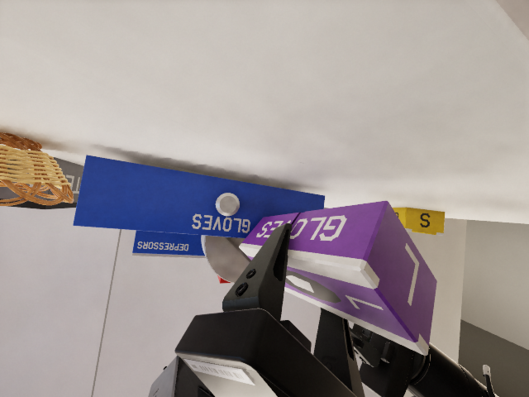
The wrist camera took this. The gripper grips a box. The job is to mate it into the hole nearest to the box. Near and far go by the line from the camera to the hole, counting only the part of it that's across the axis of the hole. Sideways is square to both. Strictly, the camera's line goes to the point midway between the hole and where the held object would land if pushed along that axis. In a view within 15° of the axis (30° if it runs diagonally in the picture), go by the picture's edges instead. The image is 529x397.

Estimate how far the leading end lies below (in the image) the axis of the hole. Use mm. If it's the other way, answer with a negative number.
0
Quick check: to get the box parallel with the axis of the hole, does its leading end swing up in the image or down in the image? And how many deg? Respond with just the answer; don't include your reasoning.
Up, 11°
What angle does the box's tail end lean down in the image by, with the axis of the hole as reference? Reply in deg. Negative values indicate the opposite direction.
-11
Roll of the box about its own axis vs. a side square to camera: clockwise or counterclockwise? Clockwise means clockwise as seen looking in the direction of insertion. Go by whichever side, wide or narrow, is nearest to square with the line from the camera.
Clockwise
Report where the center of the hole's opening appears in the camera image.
(250,239)
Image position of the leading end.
(270,251)
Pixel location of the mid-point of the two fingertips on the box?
(309,255)
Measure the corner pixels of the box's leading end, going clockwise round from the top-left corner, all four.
(263,216), (297,256), (278,288), (237,246)
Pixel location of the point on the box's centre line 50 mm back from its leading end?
(301,257)
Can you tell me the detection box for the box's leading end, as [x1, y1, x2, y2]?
[237, 216, 297, 288]
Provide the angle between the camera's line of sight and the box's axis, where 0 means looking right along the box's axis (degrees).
34°
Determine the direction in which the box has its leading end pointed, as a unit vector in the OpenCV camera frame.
[-0.52, 0.16, 0.84]
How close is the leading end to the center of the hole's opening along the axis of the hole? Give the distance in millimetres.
Unclear from this far: roughly 39 to 66 mm. A closer look would help.
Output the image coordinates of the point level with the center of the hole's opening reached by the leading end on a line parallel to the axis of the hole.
(250,239)
